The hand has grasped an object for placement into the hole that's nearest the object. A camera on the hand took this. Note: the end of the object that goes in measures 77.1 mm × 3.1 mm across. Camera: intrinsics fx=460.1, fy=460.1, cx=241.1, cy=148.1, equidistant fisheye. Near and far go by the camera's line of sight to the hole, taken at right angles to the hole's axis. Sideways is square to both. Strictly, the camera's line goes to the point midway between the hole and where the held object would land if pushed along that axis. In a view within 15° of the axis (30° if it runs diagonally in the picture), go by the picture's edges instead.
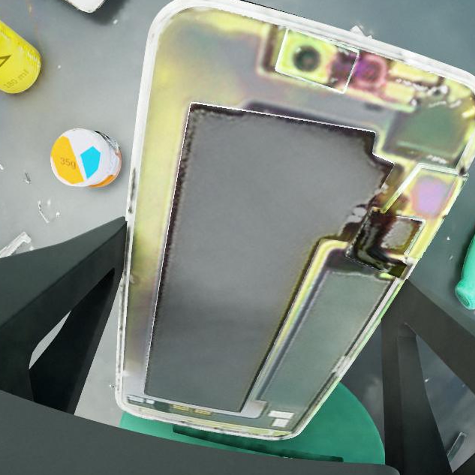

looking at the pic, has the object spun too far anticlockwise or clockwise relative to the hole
anticlockwise

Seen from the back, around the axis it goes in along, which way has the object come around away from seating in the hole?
Counterclockwise

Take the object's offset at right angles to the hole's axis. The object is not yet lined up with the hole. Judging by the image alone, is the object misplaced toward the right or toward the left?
Toward the left

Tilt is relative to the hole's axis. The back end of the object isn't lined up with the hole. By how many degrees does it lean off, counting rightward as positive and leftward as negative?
+2°

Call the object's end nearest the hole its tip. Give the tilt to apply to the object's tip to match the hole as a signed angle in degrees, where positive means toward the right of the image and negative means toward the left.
+2°

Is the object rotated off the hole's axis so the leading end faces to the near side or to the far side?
far side

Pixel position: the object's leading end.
(203, 428)

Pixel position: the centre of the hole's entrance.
(259, 448)

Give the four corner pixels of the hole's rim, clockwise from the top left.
(172, 423), (342, 457), (342, 465), (170, 431)

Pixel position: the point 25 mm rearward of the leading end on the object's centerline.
(215, 402)

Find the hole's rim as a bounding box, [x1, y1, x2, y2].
[170, 423, 342, 465]

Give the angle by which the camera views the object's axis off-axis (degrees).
26

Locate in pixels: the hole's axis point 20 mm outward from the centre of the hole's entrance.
(271, 427)

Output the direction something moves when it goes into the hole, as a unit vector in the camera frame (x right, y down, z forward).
[-0.22, 0.87, 0.44]

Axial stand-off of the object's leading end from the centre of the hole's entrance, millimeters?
8.0 mm

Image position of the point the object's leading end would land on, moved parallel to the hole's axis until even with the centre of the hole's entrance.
(200, 436)

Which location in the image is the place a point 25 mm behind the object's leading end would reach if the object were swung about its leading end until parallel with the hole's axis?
(214, 399)
